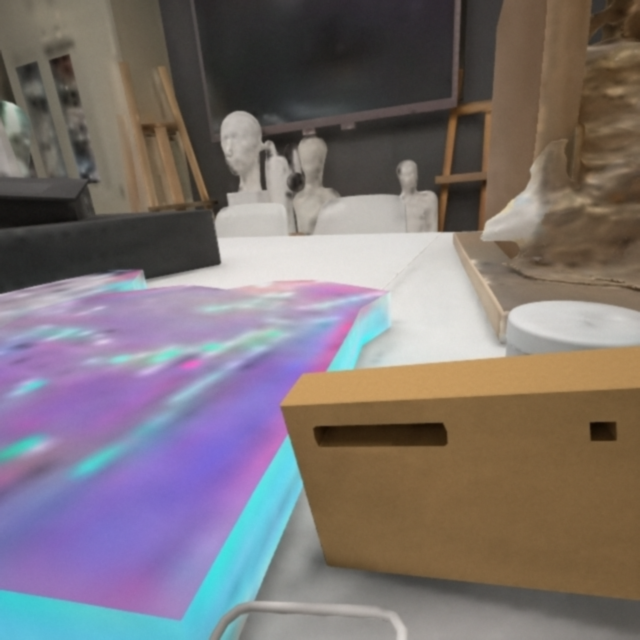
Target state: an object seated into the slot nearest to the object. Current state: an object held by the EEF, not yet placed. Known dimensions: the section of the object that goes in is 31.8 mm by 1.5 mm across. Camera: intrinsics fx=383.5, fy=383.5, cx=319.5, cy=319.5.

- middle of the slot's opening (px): x=376, y=435
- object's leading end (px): x=312, y=604
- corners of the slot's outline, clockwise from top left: x=311, y=426, x=445, y=422, x=449, y=446, x=317, y=447
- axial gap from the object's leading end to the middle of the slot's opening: 51.0 mm
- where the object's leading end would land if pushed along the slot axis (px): x=371, y=418

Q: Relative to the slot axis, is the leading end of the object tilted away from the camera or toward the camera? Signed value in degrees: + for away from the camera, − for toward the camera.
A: 1

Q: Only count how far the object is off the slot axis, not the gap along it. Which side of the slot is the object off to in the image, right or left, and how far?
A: Left, 2.7 mm

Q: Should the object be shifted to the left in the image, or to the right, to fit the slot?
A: It should be shifted to the right.

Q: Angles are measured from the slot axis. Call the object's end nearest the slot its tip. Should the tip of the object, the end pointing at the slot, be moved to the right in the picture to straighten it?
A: No

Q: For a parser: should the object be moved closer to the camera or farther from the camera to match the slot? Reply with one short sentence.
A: It should be moved farther from the camera.

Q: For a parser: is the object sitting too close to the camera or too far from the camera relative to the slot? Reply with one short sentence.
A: It is too close to the camera.

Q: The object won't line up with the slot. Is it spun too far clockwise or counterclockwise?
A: It's spun 9° too far counterclockwise.

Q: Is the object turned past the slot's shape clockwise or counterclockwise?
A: counterclockwise
